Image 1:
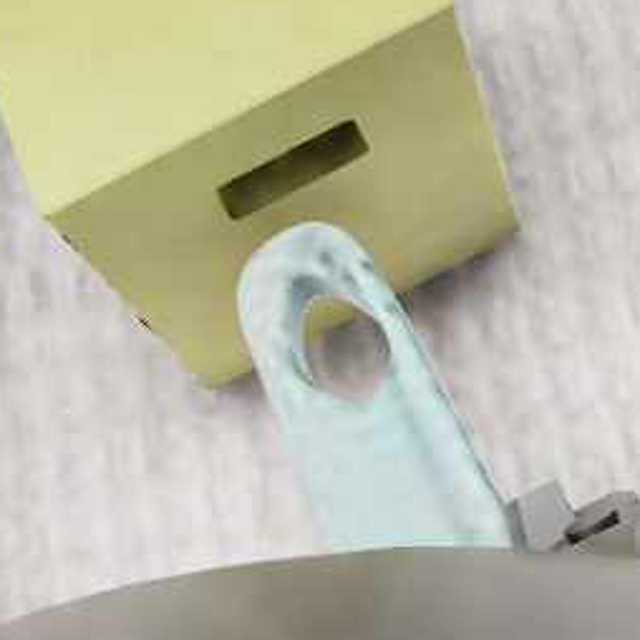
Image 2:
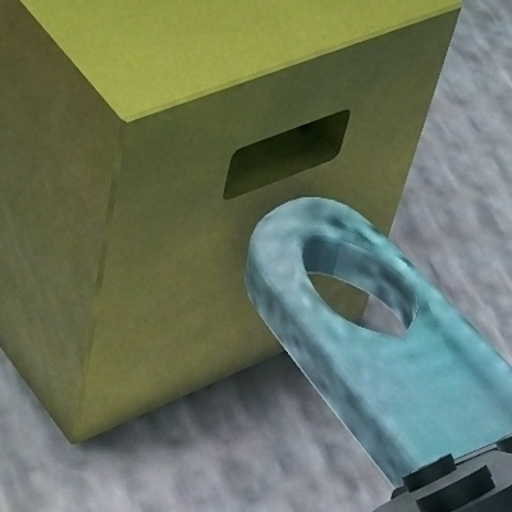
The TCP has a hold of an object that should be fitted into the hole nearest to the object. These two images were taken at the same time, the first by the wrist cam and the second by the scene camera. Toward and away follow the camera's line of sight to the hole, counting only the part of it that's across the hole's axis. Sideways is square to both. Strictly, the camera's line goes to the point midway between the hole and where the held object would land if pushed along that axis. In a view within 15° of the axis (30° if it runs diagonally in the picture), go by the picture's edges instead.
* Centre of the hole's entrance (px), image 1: [292, 170]
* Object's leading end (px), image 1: [288, 243]
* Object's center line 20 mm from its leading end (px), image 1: [347, 369]
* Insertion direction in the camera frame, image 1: [-0.39, -0.81, 0.45]
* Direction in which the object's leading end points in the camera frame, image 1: [-0.37, -0.81, 0.46]
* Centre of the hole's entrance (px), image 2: [287, 154]
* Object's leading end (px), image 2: [278, 222]
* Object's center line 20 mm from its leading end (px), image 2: [364, 320]
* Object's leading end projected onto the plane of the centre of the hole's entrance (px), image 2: [252, 192]
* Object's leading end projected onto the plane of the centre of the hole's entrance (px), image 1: [270, 206]
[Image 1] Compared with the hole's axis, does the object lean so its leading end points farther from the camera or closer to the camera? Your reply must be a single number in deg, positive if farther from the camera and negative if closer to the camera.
1
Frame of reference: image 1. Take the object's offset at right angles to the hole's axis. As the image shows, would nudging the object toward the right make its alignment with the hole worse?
No
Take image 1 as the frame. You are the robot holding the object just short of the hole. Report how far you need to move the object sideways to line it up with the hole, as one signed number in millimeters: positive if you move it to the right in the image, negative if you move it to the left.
+4.6 mm
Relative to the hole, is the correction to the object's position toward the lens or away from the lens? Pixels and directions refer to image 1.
Toward the lens
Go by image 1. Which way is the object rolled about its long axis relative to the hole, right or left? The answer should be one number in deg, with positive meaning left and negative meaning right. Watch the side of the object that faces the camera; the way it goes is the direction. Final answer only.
3
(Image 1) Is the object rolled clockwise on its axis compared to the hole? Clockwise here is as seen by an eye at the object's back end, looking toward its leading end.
No
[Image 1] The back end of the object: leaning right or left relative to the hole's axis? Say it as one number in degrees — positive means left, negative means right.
1
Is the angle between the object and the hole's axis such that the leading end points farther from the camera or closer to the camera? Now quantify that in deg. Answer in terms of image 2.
1 degree farther
